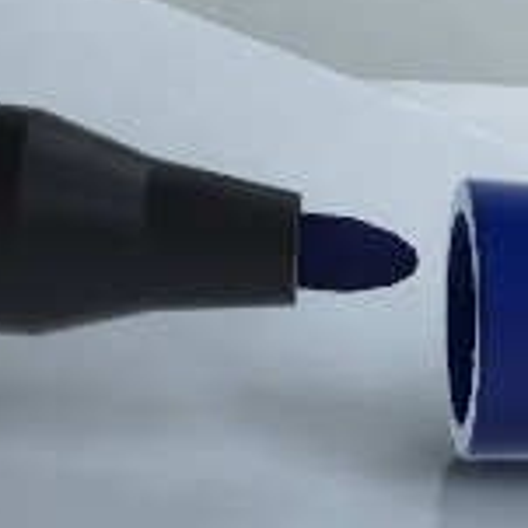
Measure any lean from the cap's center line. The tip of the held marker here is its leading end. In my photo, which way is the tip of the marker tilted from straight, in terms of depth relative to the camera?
Toward the camera
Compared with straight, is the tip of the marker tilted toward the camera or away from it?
The tip is tilted 4° toward the camera.
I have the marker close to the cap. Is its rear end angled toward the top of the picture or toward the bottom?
Top
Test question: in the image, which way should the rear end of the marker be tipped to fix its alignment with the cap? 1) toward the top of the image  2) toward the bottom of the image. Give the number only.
2
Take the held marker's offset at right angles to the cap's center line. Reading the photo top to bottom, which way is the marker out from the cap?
Toward the top
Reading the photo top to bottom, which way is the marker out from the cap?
Toward the top
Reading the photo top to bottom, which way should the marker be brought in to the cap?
Toward the bottom
